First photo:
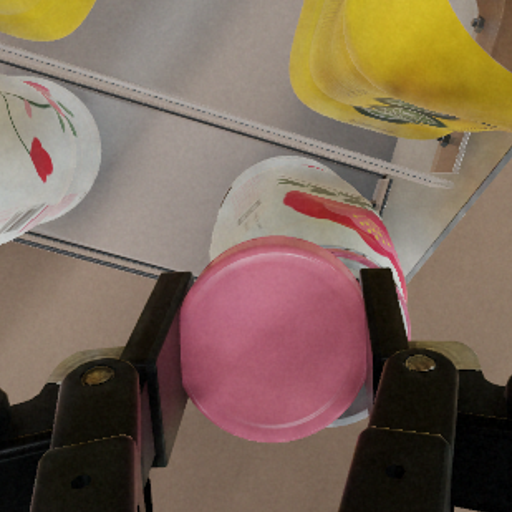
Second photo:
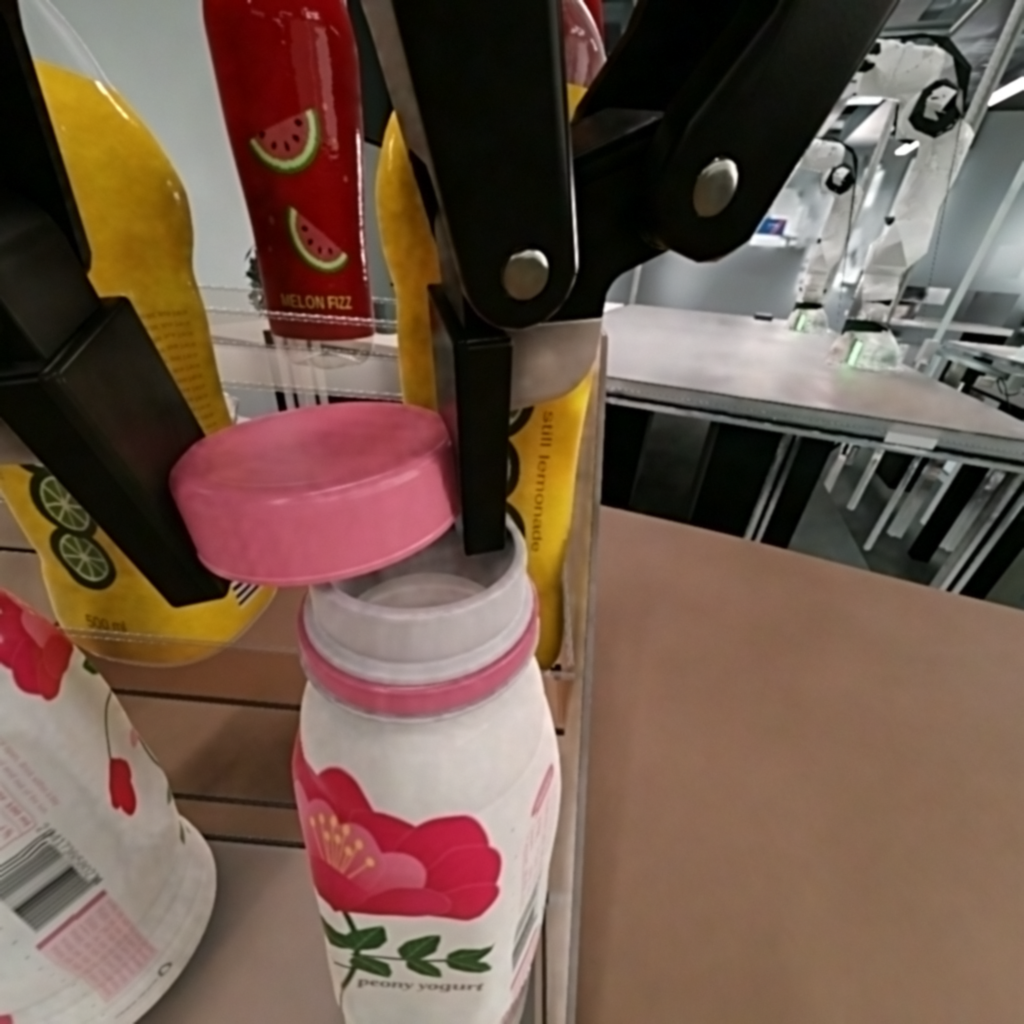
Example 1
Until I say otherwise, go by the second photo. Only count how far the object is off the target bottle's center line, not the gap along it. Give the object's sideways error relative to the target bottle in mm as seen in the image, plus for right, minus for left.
-12 mm

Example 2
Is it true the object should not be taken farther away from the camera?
Yes

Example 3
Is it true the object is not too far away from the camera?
No

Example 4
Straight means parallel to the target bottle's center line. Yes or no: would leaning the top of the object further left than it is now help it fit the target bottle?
no

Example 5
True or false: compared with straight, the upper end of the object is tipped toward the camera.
False
